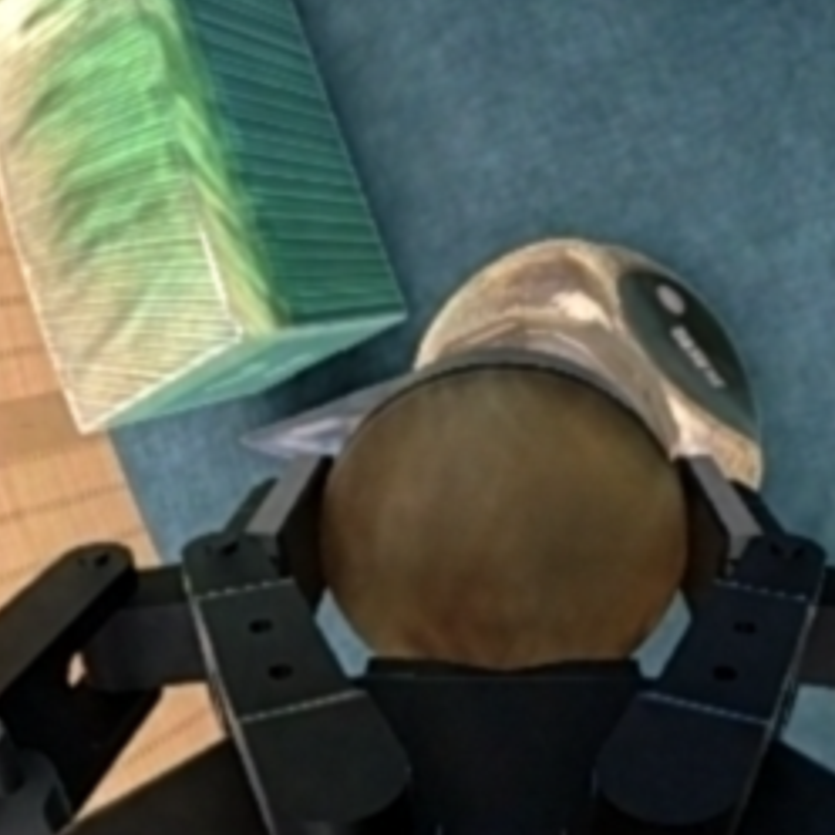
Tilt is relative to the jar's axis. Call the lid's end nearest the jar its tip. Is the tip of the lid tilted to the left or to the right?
The tip is tilted to the left.
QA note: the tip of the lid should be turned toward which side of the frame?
Right
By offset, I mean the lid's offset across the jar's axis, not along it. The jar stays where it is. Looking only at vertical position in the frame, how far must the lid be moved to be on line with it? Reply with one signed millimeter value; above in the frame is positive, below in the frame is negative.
+7.8 mm
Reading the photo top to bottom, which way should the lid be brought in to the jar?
Toward the top
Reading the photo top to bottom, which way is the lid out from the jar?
Toward the bottom
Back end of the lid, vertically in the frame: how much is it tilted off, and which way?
4°, down
